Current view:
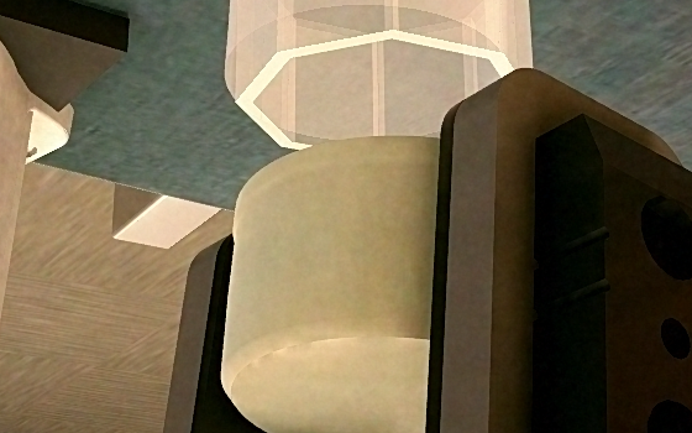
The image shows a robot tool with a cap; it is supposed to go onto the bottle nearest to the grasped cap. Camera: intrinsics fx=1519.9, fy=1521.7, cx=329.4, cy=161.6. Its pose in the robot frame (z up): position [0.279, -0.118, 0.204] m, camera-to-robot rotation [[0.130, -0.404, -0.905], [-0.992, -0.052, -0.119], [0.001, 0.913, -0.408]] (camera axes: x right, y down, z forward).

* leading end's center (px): (410,228)
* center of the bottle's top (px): (385,103)
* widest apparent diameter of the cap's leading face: 355 px
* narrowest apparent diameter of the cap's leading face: 167 px
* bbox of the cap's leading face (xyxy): [235, 135, 590, 304]
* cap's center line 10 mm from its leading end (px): (405,330)
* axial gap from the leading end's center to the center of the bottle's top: 9.2 mm
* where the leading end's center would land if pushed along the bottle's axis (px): (408,135)
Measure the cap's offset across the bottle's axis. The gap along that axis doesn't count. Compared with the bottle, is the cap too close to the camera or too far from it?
Too far
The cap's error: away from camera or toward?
Away from the camera.
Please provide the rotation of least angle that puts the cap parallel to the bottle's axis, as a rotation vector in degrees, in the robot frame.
[5, -6, 0]
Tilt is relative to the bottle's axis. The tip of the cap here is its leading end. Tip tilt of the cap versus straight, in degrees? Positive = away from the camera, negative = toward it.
+6.6°
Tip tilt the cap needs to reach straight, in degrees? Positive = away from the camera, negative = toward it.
-6.6°
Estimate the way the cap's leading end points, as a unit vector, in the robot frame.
[-0.10, -0.09, -0.99]
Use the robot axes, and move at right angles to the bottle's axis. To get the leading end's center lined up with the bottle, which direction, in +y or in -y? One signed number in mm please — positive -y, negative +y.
-3.2
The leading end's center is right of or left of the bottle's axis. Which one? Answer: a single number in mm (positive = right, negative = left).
2.0
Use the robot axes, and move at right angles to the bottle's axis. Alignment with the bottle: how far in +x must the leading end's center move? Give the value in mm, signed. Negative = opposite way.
6.3
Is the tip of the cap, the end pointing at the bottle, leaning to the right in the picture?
Yes
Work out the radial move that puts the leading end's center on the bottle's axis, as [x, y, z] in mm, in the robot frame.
[6.3, 3.2, 0.0]
